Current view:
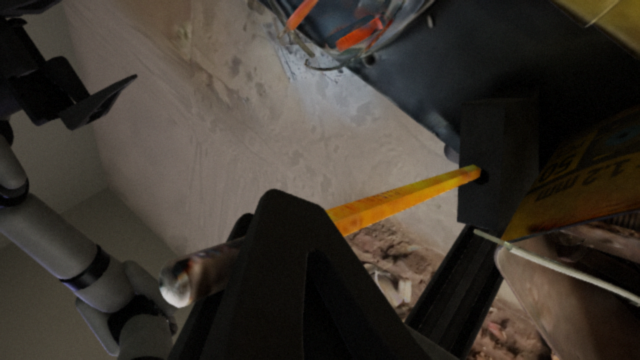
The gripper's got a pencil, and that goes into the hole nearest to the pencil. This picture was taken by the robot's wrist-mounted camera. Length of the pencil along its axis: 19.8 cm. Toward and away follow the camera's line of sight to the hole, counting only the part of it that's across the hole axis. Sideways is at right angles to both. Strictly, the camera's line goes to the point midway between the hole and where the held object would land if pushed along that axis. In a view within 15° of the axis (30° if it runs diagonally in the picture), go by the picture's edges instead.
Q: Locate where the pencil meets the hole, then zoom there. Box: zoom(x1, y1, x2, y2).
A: zoom(430, 130, 530, 230)
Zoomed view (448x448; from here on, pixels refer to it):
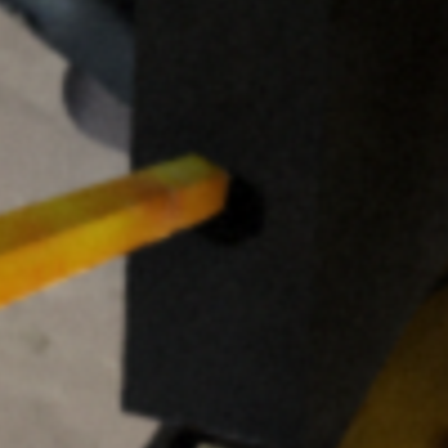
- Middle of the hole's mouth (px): [225, 209]
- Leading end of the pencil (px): [225, 176]
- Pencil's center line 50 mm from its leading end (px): [111, 219]
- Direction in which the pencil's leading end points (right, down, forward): [0.56, -0.11, 0.82]
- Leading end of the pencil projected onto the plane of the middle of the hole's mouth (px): [229, 174]
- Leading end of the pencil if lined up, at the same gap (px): [221, 211]
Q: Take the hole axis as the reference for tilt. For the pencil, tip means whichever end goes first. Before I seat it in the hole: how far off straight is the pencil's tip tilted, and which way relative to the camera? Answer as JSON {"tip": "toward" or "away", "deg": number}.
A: {"tip": "away", "deg": 12}
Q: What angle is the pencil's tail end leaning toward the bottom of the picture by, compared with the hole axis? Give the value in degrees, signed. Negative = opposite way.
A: -1
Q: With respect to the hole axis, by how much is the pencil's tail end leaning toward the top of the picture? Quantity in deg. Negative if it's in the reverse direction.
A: 1
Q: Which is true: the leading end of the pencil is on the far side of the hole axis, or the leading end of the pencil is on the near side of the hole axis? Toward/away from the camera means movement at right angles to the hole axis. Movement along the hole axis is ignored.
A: Near side
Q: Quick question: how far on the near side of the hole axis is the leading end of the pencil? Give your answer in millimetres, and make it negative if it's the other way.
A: 3
